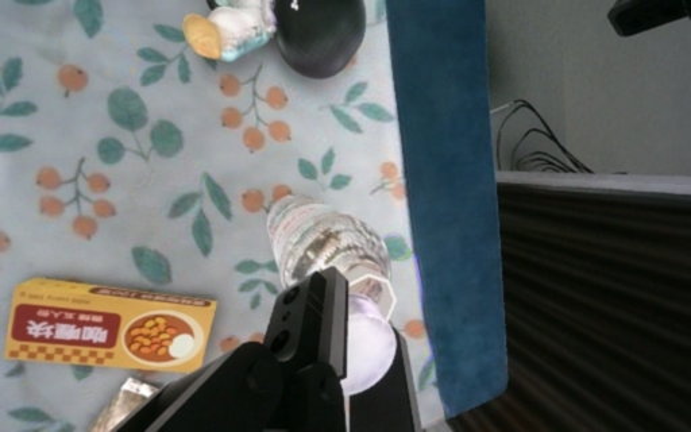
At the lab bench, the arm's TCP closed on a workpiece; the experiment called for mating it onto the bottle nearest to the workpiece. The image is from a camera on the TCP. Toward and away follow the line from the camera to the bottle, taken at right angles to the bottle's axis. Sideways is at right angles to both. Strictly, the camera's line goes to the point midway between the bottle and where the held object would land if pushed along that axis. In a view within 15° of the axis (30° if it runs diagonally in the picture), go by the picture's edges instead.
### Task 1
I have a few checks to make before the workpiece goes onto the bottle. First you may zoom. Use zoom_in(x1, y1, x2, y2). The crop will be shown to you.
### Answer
zoom_in(200, 220, 400, 420)
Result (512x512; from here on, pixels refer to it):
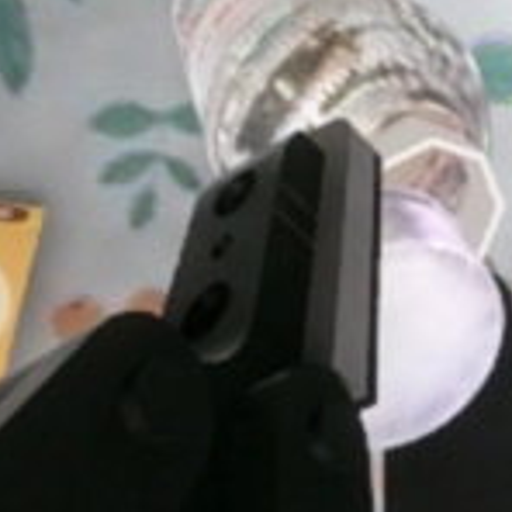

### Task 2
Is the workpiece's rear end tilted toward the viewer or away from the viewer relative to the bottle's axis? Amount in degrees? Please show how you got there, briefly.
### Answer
Leading end at (363,286)
10 mm back along its center line: (387,333)
If it were straight, that would be at (385,326)
The difference has a component of 7.4 px away from the viewer
At about 6.75 px/mm, that's 7.4 / 6.75 = 1.1 mm
Its rear end leans asin(1.1 / 10) = 6° that way, so its leading end points toward the viewer
Answer: 6° away

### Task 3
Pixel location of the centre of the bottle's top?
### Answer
(430,215)

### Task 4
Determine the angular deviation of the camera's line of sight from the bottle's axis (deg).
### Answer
32

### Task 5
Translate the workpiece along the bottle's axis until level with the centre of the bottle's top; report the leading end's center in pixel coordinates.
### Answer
(342,246)

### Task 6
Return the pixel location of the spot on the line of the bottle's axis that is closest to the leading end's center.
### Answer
(460,251)
